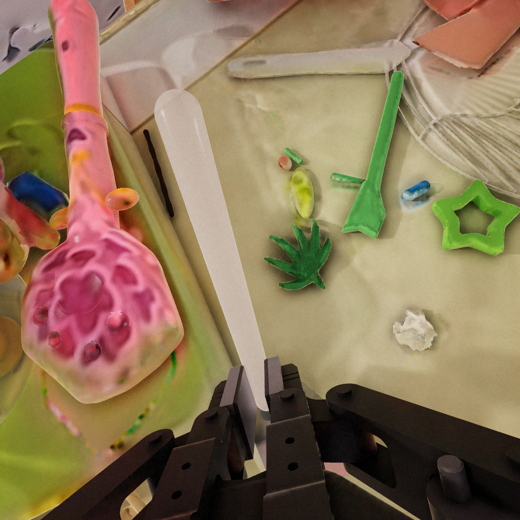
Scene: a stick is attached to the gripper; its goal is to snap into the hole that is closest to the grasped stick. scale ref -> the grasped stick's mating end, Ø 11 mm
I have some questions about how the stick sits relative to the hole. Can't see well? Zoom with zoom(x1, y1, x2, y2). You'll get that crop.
zoom(200, 320, 330, 450)
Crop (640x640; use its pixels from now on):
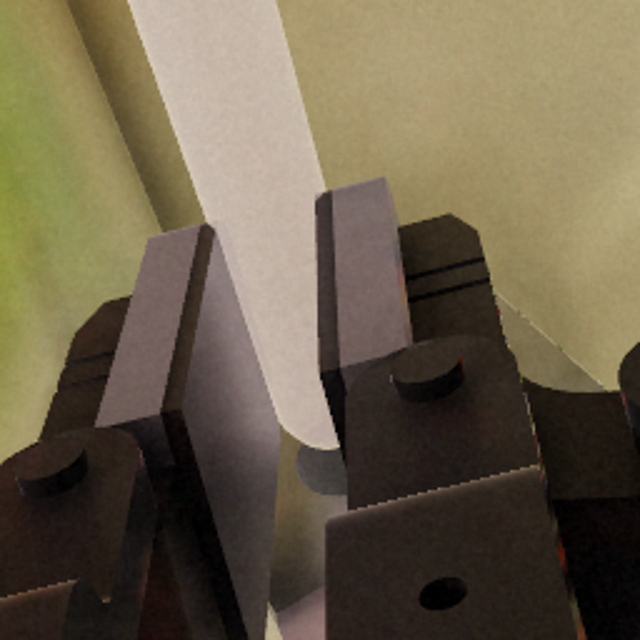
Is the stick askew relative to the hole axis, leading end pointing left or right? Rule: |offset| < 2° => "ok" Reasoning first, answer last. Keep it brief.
Leading end at (339, 436)
30 mm back along its center line: (251, 149)
If it were straight, that would be at (233, 161)
The difference has a component of 20.4 px right
At about 10.99 px/mm, that's 20.4 / 10.99 = 1.9 mm
Its tail end leans asin(1.9 / 30) = 4° that way, so its leading end points left
So: left
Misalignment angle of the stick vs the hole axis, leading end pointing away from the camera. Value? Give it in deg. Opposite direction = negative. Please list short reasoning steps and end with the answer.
If it were straight, the stick would be seen about 56° from end-on
It's seen about 58° from end-on
Its tail end leans 58 - 56 = 2° farther from the camera, so its leading end points closer to the camera
So: -2
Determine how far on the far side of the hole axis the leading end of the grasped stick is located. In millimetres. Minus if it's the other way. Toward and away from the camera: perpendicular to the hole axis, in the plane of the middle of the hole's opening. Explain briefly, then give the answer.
Leading end at (339, 436), hole at (362, 444)
Gap along the axis ≈ 2.0 mm
Pushed straight in, it lands at (346, 454)
Its miss has a component of 3.0 px closer to the camera
Scale that way ≈ 6.42 px/mm
Offset = 3.0 / 6.42 = 0.5 mm
So: -0.5
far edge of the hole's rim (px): (347, 405)
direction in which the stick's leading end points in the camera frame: [0.28, 0.95, 0.15]
